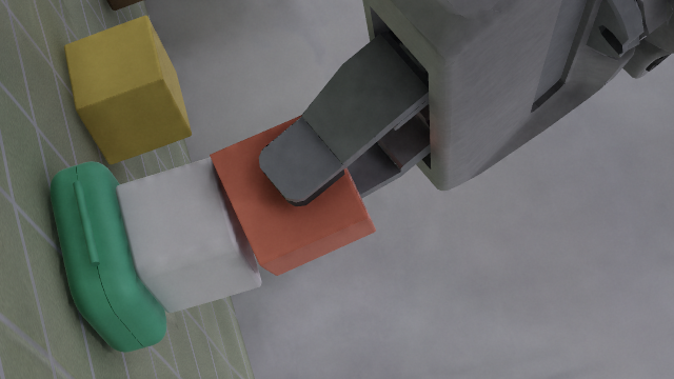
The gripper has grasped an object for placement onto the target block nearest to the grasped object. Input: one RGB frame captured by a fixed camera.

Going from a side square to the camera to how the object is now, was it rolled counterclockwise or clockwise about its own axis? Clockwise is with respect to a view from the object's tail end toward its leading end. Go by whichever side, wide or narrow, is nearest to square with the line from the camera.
clockwise
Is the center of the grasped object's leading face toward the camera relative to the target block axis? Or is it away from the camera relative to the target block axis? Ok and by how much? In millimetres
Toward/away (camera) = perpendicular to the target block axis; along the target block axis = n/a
Can't tell exactly from this view: probably between 10.0 mm toward and 2.0 mm away. A closer look or another angle would help.
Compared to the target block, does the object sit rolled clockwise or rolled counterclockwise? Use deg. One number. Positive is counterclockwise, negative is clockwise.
18
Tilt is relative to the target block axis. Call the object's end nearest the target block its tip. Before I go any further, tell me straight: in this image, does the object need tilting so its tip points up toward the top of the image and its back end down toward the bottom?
Yes
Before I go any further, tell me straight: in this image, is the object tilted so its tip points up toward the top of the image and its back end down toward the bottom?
No
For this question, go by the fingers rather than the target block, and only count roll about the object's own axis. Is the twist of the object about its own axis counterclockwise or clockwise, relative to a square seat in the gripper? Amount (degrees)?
0 deg
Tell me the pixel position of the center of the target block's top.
[237, 220]
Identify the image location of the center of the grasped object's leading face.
[242, 218]
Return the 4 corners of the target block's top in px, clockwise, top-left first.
[209, 150], [238, 199], [265, 289], [237, 244]
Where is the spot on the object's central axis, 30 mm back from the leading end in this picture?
[335, 174]
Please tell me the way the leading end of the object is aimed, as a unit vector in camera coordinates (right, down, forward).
[-0.90, 0.43, 0.00]
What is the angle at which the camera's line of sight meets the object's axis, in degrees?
86 deg
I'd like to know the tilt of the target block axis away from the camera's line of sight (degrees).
84 deg
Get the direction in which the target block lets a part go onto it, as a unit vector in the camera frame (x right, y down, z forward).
[-0.94, 0.34, 0.03]
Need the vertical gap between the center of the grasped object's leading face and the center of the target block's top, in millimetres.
1.9 mm
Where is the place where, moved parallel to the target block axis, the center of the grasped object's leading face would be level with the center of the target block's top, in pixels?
[236, 220]
